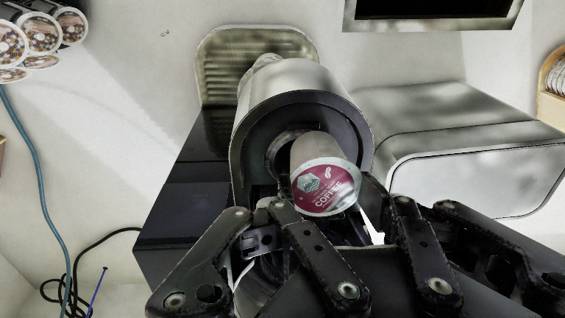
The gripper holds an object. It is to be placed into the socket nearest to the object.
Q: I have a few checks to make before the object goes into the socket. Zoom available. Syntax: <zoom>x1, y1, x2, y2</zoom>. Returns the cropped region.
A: <zoom>240, 80, 390, 230</zoom>
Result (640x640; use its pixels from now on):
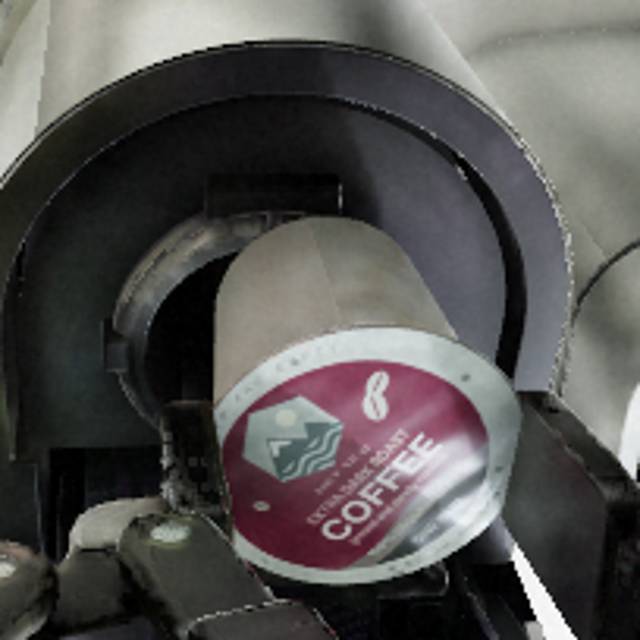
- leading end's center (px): (316, 305)
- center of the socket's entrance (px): (267, 353)
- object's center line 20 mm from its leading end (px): (334, 369)
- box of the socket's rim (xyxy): [147, 247, 387, 446]
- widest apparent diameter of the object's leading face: 206 px
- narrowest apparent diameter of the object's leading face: 170 px
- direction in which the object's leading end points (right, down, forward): [-0.05, -0.56, 0.83]
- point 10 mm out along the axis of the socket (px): (273, 385)
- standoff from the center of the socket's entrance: 1.1 mm
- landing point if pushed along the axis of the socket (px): (315, 302)
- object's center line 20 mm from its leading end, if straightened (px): (335, 369)
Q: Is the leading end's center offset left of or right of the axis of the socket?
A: right
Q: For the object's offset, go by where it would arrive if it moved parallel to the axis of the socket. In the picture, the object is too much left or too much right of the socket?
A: Too much right
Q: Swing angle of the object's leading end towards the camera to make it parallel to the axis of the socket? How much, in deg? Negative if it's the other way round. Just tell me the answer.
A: 0
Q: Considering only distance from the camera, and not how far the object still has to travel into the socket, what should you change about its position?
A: Move it farther from the camera
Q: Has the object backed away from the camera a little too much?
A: No
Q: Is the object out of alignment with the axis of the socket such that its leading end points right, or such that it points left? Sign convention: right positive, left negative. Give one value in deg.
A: +1
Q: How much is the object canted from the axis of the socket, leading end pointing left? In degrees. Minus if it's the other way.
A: -1
